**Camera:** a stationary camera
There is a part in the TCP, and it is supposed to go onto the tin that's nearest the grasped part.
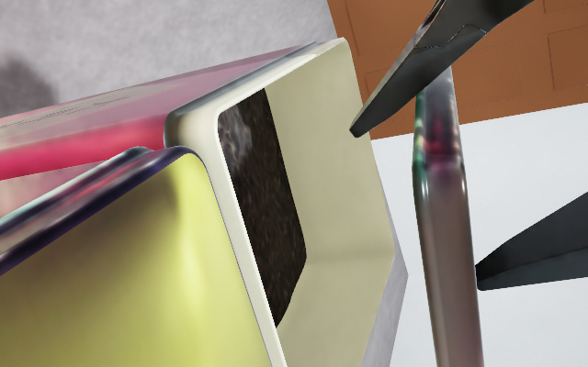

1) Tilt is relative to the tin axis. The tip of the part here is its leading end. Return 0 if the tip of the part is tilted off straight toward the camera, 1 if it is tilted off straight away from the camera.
0
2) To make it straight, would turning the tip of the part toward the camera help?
No
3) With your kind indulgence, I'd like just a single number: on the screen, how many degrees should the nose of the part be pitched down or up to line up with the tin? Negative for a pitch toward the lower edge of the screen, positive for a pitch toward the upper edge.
-2.4°
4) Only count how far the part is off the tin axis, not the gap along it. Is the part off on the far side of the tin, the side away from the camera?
Yes
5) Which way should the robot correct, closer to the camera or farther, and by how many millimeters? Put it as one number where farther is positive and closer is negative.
-30.7 mm
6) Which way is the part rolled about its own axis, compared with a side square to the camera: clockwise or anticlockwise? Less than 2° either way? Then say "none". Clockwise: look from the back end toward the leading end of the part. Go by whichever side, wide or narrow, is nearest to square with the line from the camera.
anticlockwise
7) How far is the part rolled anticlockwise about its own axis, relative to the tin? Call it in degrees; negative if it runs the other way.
5.4
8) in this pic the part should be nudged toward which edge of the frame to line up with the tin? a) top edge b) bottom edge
a
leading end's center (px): (432, 226)
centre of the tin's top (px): (337, 209)
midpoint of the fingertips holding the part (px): (416, 207)
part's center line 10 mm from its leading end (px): (463, 224)
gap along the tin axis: 22.6 mm
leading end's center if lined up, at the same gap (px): (412, 198)
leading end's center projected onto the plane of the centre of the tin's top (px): (366, 234)
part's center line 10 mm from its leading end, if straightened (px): (463, 223)
